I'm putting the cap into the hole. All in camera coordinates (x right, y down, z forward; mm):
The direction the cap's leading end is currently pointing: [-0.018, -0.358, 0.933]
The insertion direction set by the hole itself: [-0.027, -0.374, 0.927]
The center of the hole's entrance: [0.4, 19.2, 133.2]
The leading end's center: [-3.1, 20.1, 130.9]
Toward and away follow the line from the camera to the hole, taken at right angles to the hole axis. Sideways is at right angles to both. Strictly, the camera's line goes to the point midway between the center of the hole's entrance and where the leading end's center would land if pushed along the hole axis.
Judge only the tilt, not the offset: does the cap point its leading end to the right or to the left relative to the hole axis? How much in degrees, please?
0°

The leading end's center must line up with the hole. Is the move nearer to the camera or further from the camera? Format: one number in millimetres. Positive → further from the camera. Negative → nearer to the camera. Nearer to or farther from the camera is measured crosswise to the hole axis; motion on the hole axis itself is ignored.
0

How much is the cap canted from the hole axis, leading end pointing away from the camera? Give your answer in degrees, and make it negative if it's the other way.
1

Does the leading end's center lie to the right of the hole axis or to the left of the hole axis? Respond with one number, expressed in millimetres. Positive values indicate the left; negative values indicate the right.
4
